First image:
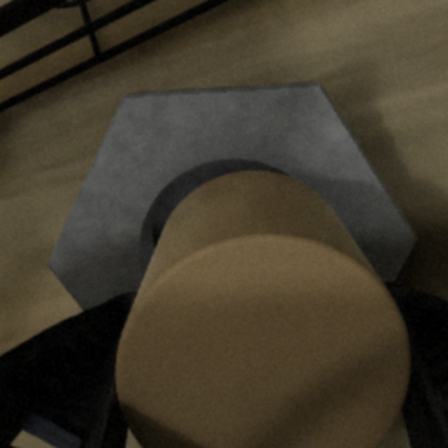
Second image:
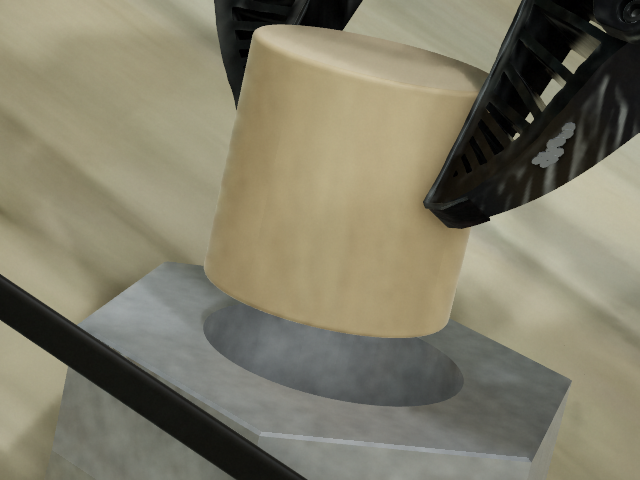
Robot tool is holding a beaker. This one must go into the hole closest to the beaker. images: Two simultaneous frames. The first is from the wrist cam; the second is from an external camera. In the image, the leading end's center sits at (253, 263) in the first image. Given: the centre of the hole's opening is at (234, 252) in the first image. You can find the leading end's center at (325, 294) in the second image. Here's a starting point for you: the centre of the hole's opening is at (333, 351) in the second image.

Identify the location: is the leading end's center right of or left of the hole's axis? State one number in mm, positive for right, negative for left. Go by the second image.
-4.8
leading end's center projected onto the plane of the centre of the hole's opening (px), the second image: (314, 342)
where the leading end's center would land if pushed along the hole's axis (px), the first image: (252, 249)
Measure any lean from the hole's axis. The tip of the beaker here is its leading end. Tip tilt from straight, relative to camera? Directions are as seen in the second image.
2° toward the camera.
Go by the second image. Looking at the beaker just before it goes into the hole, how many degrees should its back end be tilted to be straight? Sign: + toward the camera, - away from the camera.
+2°
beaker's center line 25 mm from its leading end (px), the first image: (257, 301)
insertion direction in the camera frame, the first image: [-0.04, -0.18, 0.98]
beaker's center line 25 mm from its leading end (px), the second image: (349, 191)
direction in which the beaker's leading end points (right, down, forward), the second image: [-0.21, 0.95, 0.24]
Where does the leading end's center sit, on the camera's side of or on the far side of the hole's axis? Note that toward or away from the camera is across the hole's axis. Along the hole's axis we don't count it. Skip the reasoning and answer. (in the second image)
far side
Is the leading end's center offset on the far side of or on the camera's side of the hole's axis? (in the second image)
far side
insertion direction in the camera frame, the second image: [-0.21, 0.94, 0.28]
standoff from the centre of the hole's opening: 11.9 mm
